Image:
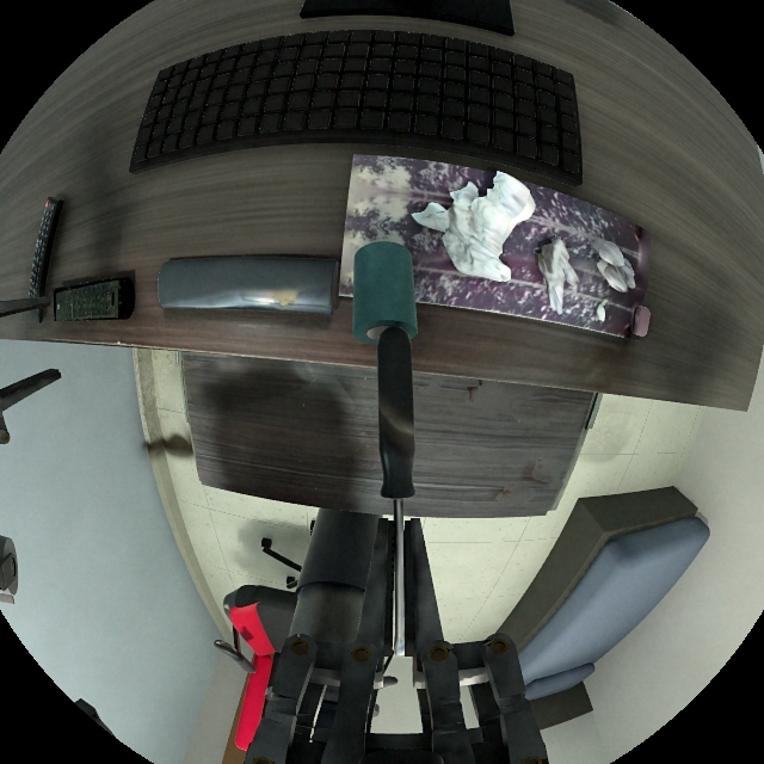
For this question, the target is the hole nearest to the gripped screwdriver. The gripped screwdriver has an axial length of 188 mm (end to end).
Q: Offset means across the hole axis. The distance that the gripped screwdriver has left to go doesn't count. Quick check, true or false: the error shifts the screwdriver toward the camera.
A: True

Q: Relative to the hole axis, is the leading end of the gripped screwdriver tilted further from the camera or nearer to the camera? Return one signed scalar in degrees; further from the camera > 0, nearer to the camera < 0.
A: -2

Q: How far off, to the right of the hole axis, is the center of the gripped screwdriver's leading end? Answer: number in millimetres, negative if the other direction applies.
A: 5
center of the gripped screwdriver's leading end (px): (393, 327)
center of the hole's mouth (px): (385, 333)
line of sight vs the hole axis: 67°
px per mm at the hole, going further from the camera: 0.7
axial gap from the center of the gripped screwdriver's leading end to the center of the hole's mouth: 0 mm
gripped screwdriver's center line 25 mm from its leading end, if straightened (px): (395, 372)
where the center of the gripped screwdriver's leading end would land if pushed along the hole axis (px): (393, 327)
